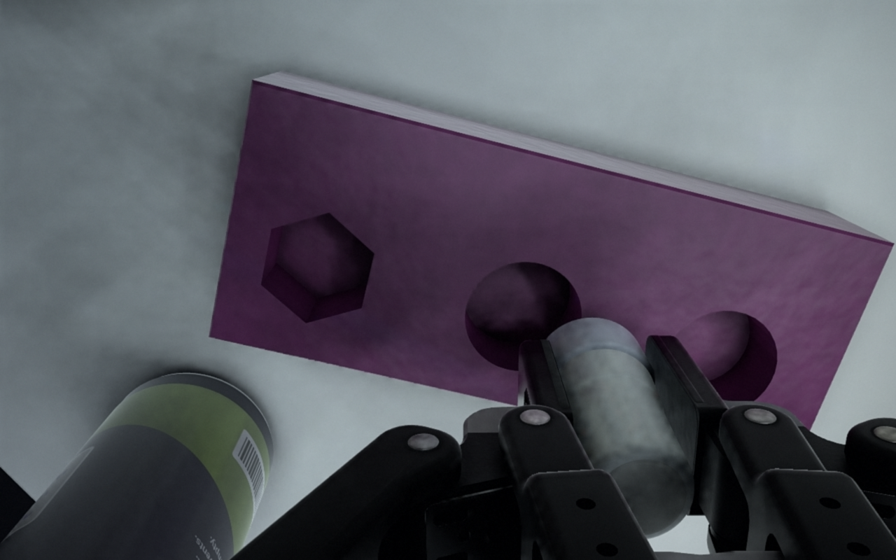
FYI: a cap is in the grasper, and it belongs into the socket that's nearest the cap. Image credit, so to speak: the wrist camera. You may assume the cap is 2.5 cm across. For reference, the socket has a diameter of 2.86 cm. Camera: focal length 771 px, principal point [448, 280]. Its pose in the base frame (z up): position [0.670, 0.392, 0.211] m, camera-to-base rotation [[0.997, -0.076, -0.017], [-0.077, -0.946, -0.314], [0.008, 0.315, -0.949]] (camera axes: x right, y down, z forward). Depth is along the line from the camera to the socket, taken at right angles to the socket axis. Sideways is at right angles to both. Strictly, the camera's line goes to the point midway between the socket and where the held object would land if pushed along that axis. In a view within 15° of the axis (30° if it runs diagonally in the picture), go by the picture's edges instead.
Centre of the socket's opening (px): [523, 317]
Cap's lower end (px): [588, 367]
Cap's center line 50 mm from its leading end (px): [639, 493]
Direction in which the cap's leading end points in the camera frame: [0.00, -0.32, 0.95]
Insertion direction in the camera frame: [-0.01, -0.31, 0.95]
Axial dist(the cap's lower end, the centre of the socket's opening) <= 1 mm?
No
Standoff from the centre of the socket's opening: 14 mm
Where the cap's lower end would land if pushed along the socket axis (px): [578, 343]
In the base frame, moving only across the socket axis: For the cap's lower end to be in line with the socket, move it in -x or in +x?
-x
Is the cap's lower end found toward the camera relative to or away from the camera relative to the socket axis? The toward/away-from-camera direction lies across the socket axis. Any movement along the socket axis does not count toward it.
Away
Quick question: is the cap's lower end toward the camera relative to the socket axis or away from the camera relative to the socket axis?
Away
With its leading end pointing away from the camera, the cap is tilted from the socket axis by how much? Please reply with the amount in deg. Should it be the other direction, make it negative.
0
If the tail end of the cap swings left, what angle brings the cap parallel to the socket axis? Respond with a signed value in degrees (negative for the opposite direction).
-1
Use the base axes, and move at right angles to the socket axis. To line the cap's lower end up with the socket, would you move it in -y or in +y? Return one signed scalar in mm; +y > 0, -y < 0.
8
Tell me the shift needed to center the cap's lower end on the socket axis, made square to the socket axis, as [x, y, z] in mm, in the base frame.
[-13.3, 7.9, 0.0]
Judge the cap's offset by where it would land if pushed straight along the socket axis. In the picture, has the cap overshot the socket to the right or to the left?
It has overshot to the right.
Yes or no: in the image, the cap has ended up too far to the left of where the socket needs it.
No
